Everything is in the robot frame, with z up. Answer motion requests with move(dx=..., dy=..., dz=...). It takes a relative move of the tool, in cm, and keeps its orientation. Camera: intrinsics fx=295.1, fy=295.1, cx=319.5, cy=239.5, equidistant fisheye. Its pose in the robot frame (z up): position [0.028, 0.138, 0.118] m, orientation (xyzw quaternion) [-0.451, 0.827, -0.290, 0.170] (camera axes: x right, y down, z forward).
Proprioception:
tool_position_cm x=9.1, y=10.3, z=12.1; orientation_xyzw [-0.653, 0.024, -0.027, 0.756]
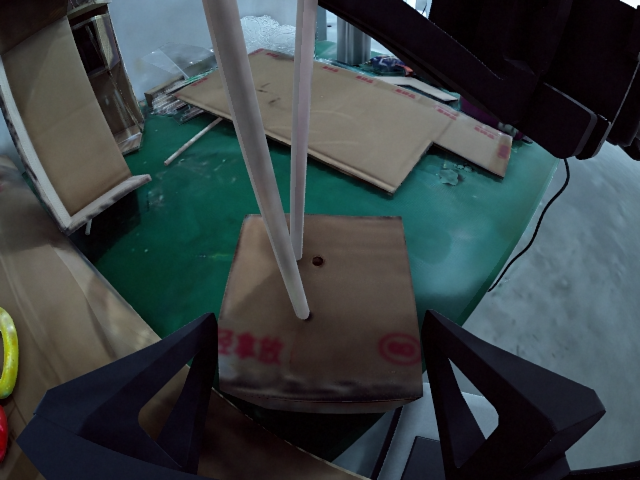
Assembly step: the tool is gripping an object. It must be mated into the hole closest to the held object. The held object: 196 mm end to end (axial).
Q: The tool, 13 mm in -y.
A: move(dx=0.0, dy=-1.3, dz=0.0)
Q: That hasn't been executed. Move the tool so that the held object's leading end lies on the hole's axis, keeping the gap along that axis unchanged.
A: move(dx=-0.6, dy=-0.6, dz=0.0)
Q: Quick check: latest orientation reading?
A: [-0.653, 0.024, -0.027, 0.756]
